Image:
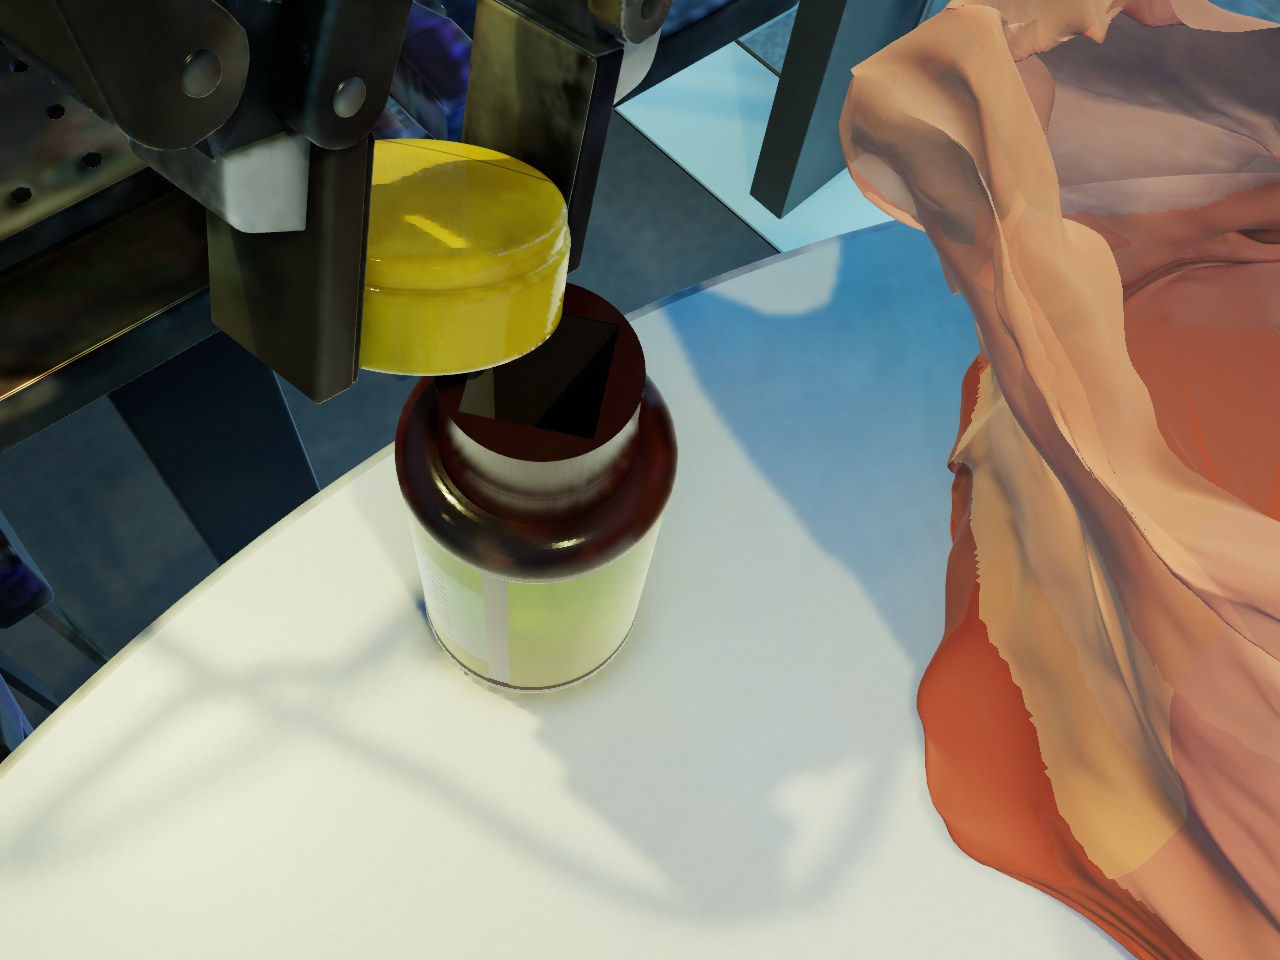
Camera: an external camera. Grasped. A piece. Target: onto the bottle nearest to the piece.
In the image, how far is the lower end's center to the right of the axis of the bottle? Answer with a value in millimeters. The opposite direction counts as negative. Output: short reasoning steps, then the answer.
Lower end at [422, 298], bottle at [541, 367]
Gap along the axis ≈ 15.3 mm
Pushed straight on, it lands at [429, 354]
Its miss has a component of 110.8 px to the left
Scale that way ≈ 6.51 px/mm
Offset = 110.8 / 6.51 = 17.0 mm
=> -17.0
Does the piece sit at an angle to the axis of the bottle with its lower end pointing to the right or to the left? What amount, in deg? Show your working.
Lower end at [422, 298]
10 mm back along its center line: [421, 234]
If it were straight, that would be at [417, 257]
The difference has a component of 4.7 px to the right
At about 7.44 px/mm, that's 4.7 / 7.44 = 0.6 mm
Its upper end leans asin(0.6 / 10) = 3° that way, so its lower end points to the left
=> 3° left
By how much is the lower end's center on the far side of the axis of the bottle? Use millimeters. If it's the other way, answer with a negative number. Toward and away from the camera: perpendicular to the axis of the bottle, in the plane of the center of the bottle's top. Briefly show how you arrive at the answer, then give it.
Lower end at [422, 298], bottle at [541, 367]
Gap along the axis ≈ 15.3 mm
Pushed straight on, it lands at [429, 354]
Its miss has a component of 17.1 px further from the camera
Scale that way ≈ 5.58 px/mm
Offset = 17.1 / 5.58 = 3.1 mm
=> 3.1
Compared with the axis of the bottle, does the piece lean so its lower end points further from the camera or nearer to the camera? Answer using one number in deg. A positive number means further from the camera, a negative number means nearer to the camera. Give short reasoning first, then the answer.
If it were straight, the piece would be seen about 34° from end-on
It's seen about 60° from end-on
Its upper end leans 60 - 34 = 26° further from the camera, so its lower end points nearer to the camera
=> -26
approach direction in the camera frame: [-0.09, 0.42, 0.90]
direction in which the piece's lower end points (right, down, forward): [-0.10, 0.79, 0.61]
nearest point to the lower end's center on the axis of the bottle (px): [543, 313]
